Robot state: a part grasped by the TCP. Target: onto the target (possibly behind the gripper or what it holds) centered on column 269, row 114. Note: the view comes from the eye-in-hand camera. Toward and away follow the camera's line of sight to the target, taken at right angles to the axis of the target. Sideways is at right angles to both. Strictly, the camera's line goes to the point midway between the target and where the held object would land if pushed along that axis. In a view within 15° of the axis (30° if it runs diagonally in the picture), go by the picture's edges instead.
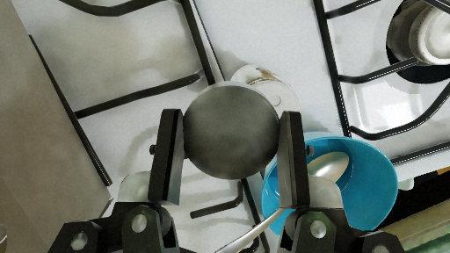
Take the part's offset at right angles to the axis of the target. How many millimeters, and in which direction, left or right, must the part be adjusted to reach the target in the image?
21.8 mm, right
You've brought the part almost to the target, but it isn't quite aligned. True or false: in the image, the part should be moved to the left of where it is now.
False
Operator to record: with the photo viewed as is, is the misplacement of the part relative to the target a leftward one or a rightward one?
Leftward
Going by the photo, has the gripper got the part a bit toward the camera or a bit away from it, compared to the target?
A bit toward the camera, 9.7 mm.
